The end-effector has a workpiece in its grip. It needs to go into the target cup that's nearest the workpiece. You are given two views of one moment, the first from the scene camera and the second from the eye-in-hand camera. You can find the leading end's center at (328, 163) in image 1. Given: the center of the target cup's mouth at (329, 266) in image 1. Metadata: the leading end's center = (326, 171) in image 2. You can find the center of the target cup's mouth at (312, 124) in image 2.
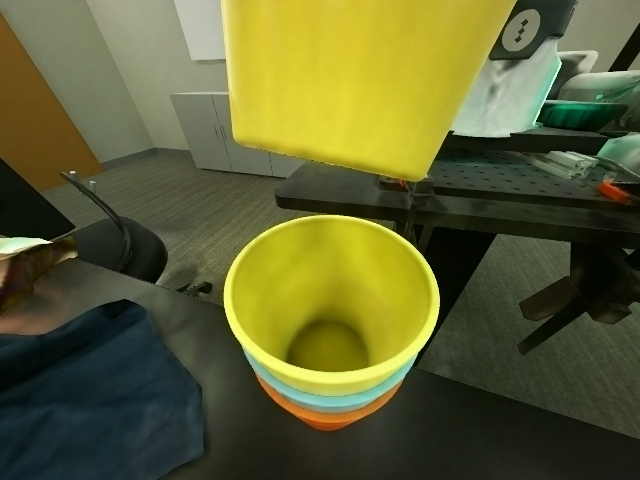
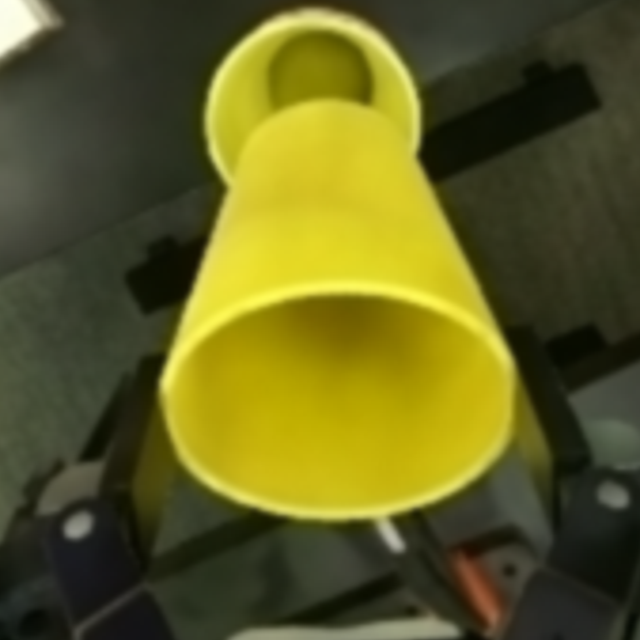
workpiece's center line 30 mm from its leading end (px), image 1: (352, 45)
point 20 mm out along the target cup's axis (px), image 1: (330, 224)
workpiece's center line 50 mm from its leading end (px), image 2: (333, 294)
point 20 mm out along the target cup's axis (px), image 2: (309, 139)
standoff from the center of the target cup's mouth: 37.1 mm
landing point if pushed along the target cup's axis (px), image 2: (328, 140)
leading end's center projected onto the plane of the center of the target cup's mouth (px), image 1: (327, 252)
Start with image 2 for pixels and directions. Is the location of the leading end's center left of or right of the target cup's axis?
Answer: right
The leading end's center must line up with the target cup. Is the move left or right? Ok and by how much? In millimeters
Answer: left, 6.1 mm
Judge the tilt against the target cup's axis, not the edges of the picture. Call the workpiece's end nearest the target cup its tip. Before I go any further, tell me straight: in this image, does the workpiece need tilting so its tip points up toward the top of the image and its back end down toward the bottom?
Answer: No
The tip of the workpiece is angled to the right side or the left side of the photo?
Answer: It is angled to the left side.
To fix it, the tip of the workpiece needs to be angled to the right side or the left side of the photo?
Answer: It needs to be angled to the right side.
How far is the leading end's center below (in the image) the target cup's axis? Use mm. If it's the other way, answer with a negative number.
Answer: +5.7
